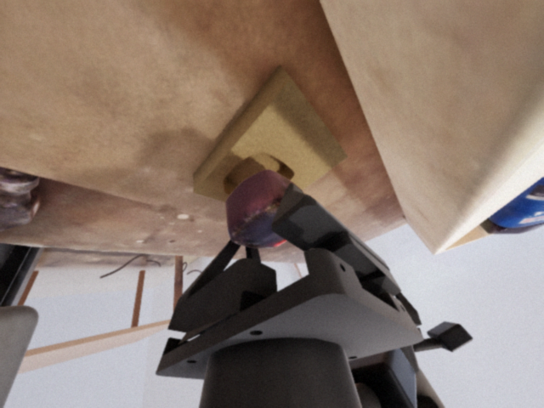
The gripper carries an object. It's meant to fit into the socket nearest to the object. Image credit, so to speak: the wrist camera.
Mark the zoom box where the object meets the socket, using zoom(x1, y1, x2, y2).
zoom(180, 100, 330, 250)
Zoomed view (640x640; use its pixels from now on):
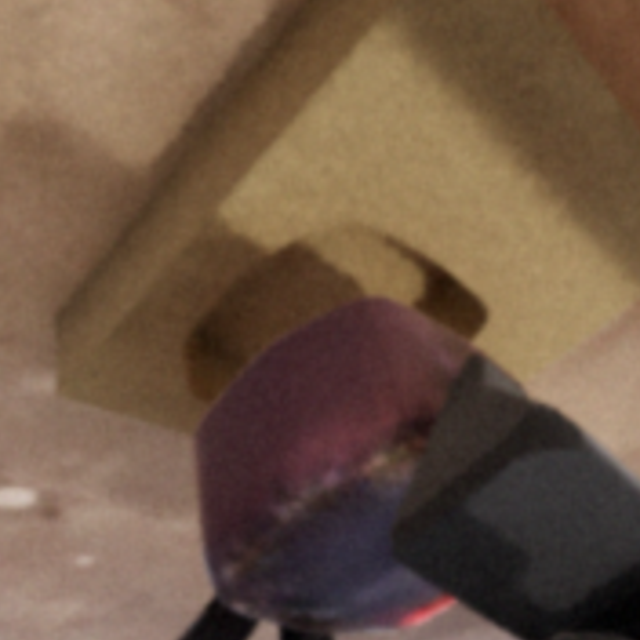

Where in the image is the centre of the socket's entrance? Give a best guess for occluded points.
(341, 346)

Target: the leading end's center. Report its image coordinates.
(362, 420)

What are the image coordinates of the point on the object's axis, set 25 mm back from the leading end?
(391, 509)

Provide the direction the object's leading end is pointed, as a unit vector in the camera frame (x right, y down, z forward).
[-0.26, -0.73, 0.63]

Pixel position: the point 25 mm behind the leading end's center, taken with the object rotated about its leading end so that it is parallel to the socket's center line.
(392, 516)

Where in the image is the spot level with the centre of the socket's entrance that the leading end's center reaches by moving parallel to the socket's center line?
(339, 345)

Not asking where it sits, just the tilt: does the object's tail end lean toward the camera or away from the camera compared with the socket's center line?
toward

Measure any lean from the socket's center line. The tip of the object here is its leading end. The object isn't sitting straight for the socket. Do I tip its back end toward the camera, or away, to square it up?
Away

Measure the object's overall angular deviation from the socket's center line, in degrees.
7°
